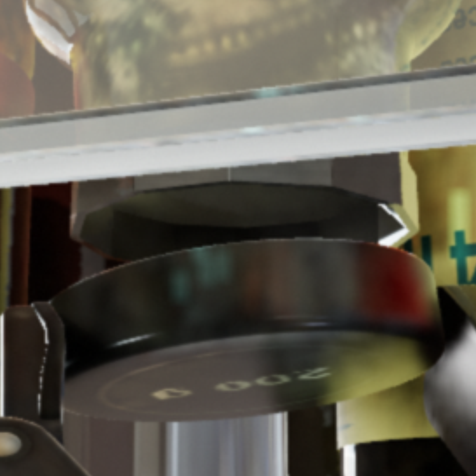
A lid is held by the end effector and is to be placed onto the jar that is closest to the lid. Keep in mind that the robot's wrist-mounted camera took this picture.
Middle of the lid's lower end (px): x=230, y=305
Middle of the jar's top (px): x=238, y=236
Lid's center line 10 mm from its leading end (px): x=239, y=370
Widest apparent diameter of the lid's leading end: 398 px
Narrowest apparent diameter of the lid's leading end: 110 px
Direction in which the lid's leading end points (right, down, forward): [-0.07, -0.93, 0.36]
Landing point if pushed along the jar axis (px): x=230, y=236
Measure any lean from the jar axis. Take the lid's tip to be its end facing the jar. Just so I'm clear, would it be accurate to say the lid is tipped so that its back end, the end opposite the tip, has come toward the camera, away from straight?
Yes
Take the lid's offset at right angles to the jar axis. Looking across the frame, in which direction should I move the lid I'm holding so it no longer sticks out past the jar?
To the right.
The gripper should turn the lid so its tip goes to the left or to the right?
So the tip goes to the right.
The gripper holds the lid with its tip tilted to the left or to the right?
The tip is tilted to the left.
